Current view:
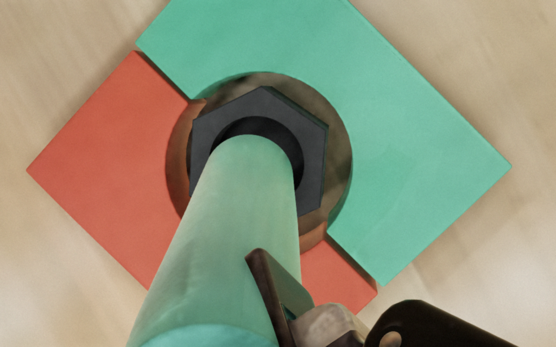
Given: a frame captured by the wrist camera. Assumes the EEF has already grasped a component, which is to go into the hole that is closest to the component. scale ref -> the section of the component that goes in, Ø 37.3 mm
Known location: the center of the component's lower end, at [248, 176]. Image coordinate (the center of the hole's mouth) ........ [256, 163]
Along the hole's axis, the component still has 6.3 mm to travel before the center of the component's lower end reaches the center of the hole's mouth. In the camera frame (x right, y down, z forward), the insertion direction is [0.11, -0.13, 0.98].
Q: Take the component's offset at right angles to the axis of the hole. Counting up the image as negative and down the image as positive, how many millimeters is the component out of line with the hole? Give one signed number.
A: +4.7 mm
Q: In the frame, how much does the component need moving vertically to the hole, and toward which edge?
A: 4.7 mm, toward the top edge
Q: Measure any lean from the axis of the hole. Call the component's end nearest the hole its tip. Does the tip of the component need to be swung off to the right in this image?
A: Yes.
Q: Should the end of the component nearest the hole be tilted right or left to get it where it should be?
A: right
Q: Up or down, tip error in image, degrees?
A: Up 8.5°
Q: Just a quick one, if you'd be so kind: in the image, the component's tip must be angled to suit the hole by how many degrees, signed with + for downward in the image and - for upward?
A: +8.5°
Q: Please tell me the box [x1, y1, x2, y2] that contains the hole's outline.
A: [209, 116, 303, 210]
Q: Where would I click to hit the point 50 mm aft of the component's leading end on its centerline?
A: [242, 217]
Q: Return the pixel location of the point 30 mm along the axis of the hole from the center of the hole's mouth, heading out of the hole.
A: [244, 172]
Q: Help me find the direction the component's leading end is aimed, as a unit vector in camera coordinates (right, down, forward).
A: [0.00, -0.28, 0.96]
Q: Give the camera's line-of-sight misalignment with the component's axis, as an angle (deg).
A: 16.7°
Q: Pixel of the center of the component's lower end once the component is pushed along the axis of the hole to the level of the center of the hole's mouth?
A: [251, 174]
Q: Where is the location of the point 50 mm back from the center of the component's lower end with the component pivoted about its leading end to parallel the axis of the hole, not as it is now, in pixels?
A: [225, 196]
